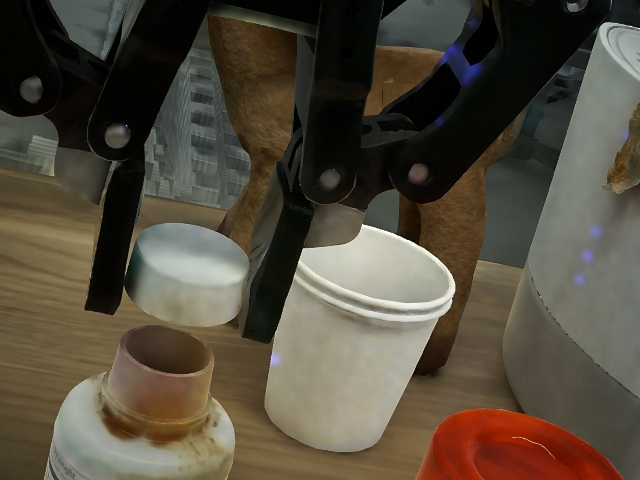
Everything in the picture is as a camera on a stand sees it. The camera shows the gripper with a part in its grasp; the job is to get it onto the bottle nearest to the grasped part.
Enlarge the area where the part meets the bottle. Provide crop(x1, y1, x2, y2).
crop(80, 180, 300, 400)
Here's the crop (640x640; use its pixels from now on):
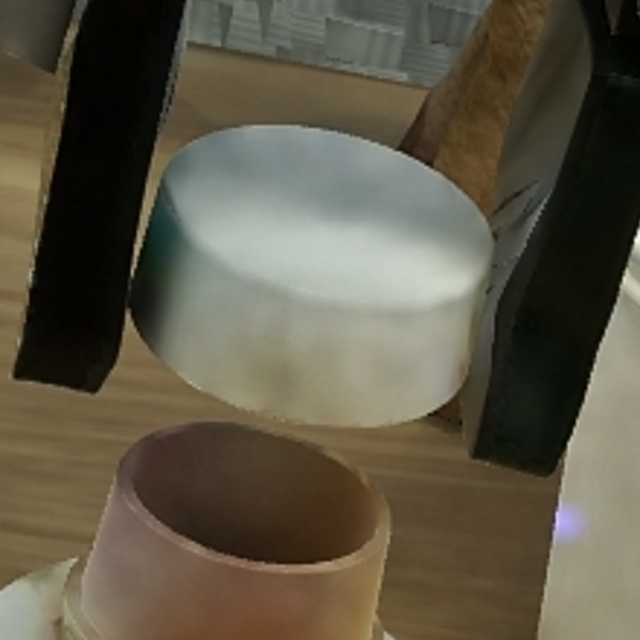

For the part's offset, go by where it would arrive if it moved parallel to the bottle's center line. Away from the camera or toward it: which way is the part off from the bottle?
away

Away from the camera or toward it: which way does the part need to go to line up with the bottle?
toward

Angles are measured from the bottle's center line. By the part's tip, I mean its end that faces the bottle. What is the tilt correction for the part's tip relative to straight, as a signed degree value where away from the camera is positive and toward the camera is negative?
-2.7°

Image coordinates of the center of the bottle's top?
(256, 493)

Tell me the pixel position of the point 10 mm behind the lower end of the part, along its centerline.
(326, 225)

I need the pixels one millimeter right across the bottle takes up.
12.7

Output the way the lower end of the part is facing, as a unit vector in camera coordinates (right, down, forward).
[-0.27, 0.86, 0.44]

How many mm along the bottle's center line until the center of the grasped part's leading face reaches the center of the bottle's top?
13.8 mm

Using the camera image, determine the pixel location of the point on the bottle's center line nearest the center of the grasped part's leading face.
(293, 343)

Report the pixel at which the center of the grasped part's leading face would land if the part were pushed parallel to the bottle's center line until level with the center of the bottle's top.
(261, 483)

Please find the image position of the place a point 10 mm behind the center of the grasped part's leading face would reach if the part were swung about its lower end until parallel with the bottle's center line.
(325, 222)
